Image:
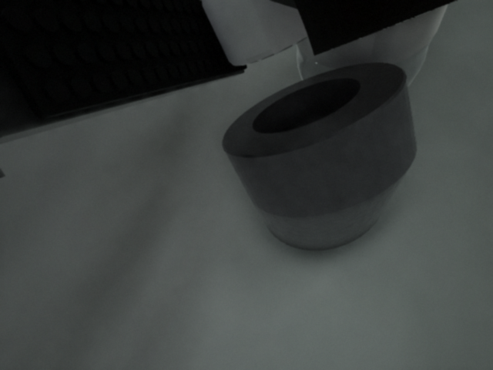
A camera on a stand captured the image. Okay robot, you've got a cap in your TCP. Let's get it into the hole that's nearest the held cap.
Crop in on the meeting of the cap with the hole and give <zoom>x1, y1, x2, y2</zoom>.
<zoom>190, 0, 420, 230</zoom>
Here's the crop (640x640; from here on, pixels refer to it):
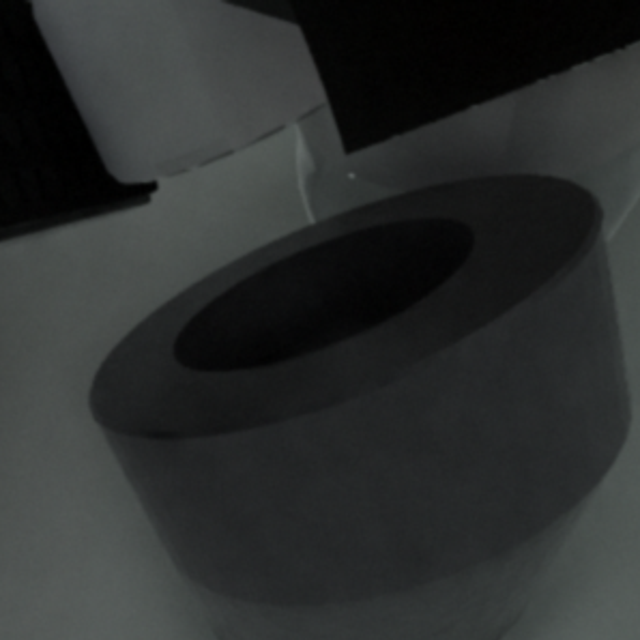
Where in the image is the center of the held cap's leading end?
(257, 111)
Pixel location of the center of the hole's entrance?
(313, 290)
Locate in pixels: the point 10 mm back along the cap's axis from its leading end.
(220, 7)
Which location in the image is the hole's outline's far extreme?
(299, 251)
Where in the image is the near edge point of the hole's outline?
(331, 345)
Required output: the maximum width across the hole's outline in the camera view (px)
323 px
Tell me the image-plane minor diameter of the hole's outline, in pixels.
99 px
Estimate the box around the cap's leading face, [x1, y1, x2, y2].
[117, 31, 418, 191]
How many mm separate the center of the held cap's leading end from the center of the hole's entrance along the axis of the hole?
21 mm
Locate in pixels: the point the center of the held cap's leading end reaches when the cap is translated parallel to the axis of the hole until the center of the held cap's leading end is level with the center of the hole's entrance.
(321, 295)
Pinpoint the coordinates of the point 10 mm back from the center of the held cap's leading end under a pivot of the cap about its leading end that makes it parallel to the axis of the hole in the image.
(221, 6)
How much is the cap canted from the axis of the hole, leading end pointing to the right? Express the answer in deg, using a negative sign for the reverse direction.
1
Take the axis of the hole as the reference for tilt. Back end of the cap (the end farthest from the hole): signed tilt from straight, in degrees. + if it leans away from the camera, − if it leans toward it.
-3°
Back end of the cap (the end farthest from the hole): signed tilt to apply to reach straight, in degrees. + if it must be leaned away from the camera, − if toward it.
3°
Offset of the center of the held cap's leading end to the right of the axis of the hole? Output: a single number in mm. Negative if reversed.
1
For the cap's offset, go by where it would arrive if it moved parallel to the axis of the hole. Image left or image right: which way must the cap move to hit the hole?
Image left
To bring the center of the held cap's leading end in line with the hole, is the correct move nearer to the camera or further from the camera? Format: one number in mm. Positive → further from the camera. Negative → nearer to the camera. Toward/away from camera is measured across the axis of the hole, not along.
3
